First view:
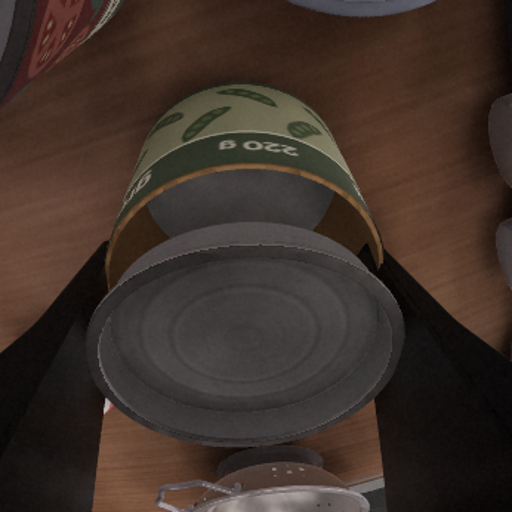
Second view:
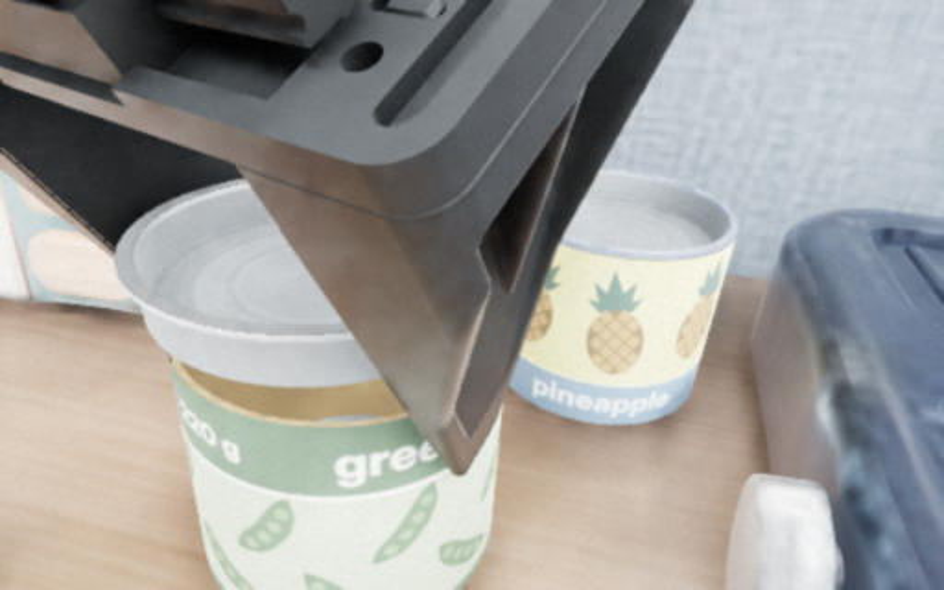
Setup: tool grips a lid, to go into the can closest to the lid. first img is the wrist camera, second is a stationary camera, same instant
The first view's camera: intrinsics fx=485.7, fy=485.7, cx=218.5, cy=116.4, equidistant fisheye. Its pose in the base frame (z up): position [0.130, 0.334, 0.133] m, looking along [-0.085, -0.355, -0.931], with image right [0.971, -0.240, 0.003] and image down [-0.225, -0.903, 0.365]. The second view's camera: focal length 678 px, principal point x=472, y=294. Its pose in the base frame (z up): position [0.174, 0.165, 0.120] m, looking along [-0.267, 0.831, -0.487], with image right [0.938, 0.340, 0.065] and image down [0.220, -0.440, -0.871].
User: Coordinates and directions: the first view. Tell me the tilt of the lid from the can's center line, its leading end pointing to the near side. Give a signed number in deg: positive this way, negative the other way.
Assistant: 0

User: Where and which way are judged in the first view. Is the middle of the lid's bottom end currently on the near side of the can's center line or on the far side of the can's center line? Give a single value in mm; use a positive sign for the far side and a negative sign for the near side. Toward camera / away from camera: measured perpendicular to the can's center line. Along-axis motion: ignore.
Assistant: +5

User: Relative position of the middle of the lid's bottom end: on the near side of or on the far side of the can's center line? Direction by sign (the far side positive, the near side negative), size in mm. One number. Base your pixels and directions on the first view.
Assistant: +5
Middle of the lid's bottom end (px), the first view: x=245, y=332
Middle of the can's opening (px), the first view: x=246, y=289
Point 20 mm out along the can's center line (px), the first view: x=250, y=357
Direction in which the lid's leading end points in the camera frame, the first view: [0.00, -0.37, 0.93]
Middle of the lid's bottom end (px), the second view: x=322, y=289
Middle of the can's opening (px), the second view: x=345, y=318
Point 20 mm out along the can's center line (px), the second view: x=342, y=222
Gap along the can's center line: 8 mm
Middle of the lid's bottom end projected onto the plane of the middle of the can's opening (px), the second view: x=324, y=329
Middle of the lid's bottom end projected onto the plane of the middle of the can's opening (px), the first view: x=243, y=305
